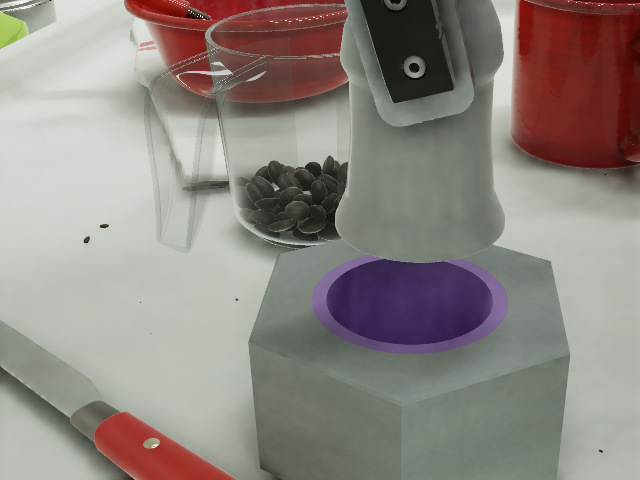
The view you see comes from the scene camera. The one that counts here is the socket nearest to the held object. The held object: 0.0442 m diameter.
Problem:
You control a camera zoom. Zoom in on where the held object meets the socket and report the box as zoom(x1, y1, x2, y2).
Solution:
zoom(230, 80, 570, 420)
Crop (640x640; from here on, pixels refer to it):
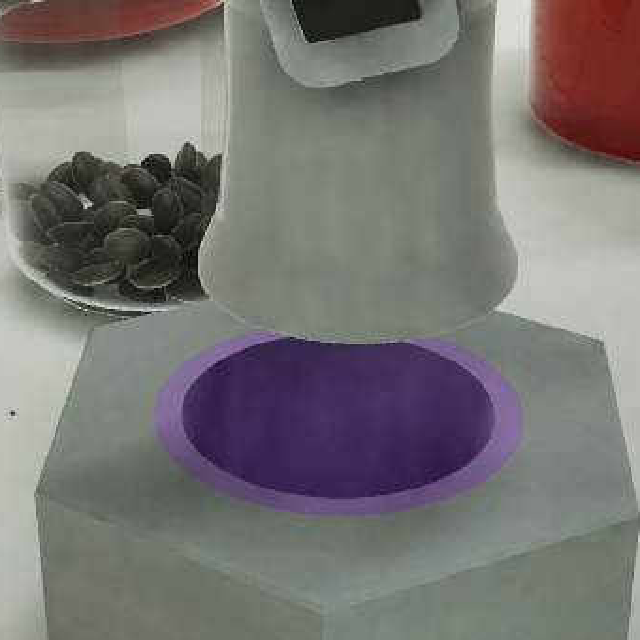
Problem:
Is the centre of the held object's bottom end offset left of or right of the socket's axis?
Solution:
Right
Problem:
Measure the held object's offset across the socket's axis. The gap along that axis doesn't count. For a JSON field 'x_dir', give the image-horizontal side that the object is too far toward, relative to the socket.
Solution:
right
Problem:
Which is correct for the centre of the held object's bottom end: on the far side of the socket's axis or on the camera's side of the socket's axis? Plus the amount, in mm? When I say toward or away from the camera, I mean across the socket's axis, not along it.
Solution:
Camera's side, 1.8 mm
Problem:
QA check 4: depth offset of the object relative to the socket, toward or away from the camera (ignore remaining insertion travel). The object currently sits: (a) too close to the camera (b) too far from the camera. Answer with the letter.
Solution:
a
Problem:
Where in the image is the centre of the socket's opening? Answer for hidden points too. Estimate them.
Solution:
(336, 409)
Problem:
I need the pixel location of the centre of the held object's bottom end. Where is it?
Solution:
(356, 270)
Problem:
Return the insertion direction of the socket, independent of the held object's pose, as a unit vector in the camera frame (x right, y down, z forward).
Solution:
[0.04, 0.88, 0.47]
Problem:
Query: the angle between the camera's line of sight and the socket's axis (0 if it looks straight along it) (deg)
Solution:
58°
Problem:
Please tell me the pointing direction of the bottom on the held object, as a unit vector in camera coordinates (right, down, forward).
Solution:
[0.04, 0.89, 0.46]
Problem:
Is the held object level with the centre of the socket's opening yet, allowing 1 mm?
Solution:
No
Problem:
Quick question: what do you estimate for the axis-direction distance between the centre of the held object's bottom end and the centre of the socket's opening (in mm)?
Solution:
23.9 mm
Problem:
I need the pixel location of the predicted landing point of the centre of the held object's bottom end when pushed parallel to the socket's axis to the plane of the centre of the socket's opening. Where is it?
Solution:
(354, 415)
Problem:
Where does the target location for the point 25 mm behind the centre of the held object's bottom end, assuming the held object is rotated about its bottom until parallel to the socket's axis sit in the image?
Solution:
(358, 102)
